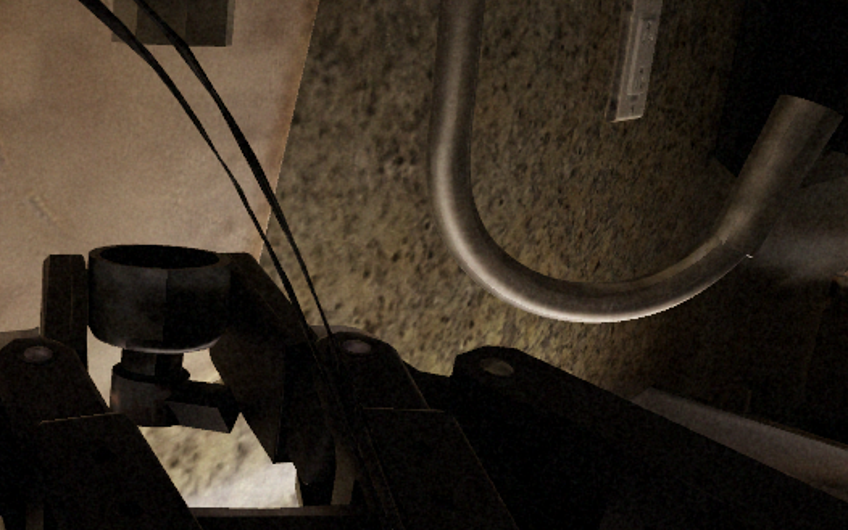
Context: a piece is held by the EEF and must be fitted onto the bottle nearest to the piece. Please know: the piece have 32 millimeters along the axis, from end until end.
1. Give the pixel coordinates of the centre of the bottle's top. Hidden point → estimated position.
(171, 43)
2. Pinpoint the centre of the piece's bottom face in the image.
(159, 253)
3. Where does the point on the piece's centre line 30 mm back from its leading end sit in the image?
(147, 411)
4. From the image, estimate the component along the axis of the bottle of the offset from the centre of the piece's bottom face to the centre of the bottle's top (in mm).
37.0 mm
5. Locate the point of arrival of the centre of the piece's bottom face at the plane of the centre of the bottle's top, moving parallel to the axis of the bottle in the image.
(171, 42)
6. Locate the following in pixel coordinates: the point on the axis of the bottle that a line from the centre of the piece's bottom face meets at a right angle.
(159, 260)
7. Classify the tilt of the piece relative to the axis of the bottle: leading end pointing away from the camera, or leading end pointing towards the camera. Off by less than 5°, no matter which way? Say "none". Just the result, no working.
none
